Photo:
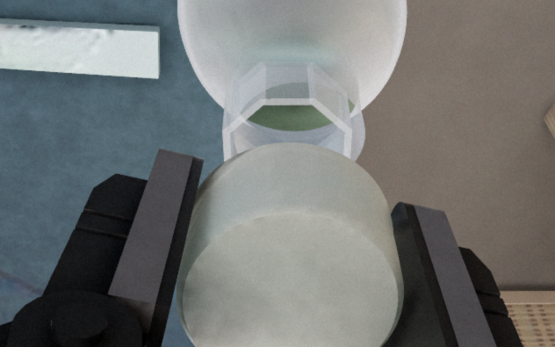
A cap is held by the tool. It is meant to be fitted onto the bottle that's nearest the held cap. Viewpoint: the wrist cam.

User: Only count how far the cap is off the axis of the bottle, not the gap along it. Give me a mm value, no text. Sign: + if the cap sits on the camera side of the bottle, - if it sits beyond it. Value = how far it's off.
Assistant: 7.5
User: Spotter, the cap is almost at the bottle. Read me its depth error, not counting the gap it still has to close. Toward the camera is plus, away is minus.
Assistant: +7.5 mm
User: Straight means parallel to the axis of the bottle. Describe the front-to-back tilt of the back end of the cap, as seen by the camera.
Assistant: Leaning toward the camera
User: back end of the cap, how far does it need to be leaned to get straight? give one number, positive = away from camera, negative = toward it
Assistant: +11°
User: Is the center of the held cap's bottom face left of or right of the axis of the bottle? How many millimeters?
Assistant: 0.3 mm left
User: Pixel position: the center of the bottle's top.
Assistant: (287, 151)
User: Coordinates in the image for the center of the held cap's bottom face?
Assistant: (288, 234)
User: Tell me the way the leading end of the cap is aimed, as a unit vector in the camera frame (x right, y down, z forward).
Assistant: [-0.04, -0.44, 0.90]
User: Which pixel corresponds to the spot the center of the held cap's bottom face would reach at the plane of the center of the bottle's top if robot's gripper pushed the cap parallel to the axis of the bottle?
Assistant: (285, 119)
